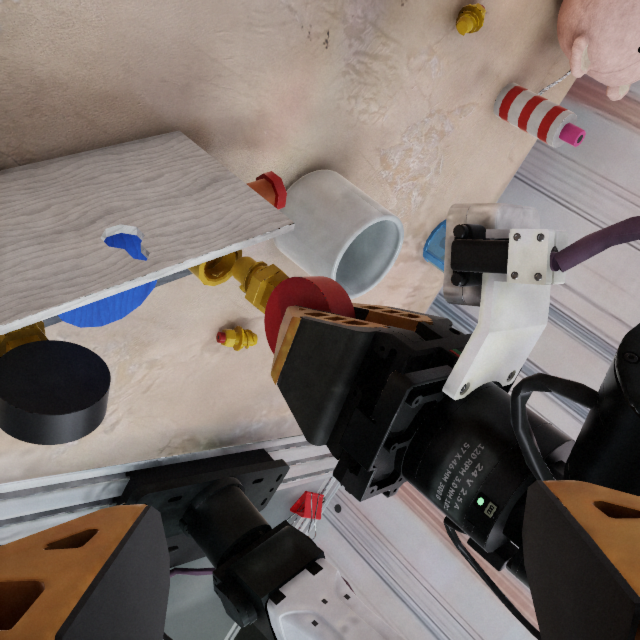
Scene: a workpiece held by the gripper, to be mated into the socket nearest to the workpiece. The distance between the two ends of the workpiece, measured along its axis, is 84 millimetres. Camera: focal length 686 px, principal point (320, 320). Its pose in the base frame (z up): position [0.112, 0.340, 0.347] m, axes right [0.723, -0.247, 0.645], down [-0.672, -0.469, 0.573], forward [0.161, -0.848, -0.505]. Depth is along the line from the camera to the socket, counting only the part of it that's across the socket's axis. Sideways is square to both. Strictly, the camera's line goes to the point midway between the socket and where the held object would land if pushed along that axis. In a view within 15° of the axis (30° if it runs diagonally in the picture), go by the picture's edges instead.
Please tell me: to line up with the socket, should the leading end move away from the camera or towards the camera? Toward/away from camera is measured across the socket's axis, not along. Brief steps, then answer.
Leading end at (241, 266), socket at (221, 264)
Gap along the axis ≈ 7.9 mm
Pushed straight in, it lands at (233, 259)
Its miss has a component of 5.1 px away from the camera
Scale that way ≈ 1.14 px/mm
Offset = 5.1 / 1.14 = 4.5 mm
=> towards

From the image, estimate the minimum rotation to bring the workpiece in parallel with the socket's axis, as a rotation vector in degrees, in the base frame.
[3, -2, 0]

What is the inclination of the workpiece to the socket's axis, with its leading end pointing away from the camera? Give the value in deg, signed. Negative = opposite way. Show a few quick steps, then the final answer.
If it were straight, the workpiece would be seen about 52° from end-on
It's seen about 49° from end-on
Its tail end leans 52 - 49 = 3° towards the camera, so its leading end points away from the camera
=> 3

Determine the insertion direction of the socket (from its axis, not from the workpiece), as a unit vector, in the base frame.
[0.00, 0.00, -1.00]

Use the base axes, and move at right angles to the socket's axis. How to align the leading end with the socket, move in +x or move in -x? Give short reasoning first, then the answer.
Move down in the image ≈ 6.8 mm, along [-0.99, -0.15, 0.00]
Move away from the camera ≈ -4.5 mm, along [0.15, -0.99, 0.00]
x: 6.8 × -0.99 + -4.5 × 0.15 = -7.4 mm
=> -x

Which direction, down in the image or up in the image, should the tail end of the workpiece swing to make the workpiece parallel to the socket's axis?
down

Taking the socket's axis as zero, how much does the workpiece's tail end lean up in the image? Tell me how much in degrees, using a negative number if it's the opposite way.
2

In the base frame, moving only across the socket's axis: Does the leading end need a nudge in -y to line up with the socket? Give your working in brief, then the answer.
Move down in the image ≈ 6.8 mm, along [-0.99, -0.15, 0.00]
Move away from the camera ≈ -4.5 mm, along [0.15, -0.99, 0.00]
y: 6.8 × -0.15 + -4.5 × -0.99 = 3.4 mm
=> no

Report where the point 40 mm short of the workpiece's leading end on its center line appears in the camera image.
(285, 303)

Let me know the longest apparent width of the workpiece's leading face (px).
26 px

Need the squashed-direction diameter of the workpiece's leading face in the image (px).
17 px

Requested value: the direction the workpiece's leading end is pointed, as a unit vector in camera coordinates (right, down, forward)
[-0.65, -0.53, 0.54]

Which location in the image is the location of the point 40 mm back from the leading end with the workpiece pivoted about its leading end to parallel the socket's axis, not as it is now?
(285, 306)
